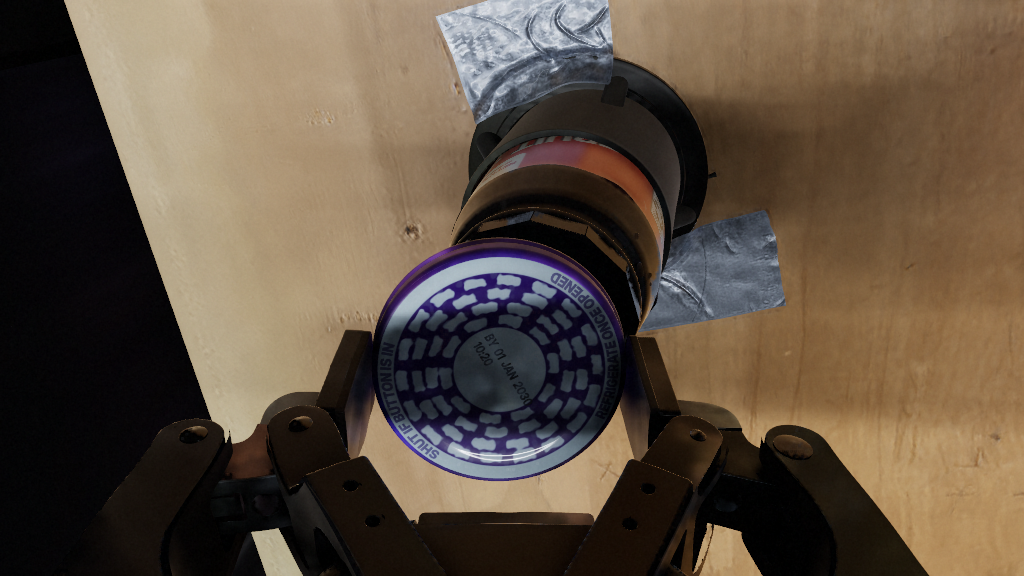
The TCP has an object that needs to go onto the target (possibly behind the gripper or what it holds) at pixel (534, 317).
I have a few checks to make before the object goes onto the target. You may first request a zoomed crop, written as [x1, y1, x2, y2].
[260, 30, 710, 480]
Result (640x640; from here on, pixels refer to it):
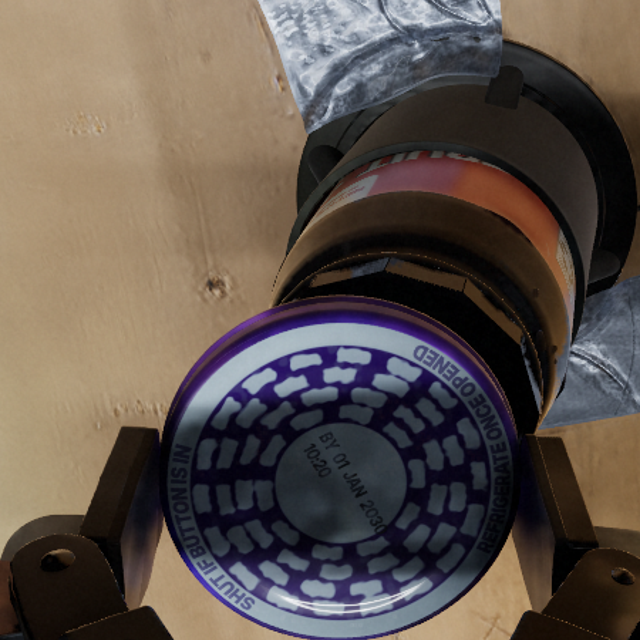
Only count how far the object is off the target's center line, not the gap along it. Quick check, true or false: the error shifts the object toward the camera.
False
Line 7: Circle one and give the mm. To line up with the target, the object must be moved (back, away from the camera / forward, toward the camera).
Forward, toward the camera, 1.8 mm
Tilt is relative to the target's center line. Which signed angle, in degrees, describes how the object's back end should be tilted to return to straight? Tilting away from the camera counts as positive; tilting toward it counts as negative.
+11°
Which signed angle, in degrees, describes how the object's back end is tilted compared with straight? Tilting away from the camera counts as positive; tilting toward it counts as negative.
-11°
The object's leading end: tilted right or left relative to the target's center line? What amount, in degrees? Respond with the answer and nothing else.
Left, 10°
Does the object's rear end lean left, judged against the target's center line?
No
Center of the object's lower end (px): [340, 467]
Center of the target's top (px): [390, 408]
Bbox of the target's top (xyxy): [250, 271, 538, 530]
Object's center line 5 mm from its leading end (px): [340, 478]
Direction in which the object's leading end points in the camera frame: [-0.03, -0.33, 0.94]
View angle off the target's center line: 30°
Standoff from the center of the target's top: 23.9 mm
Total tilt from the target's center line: 15°
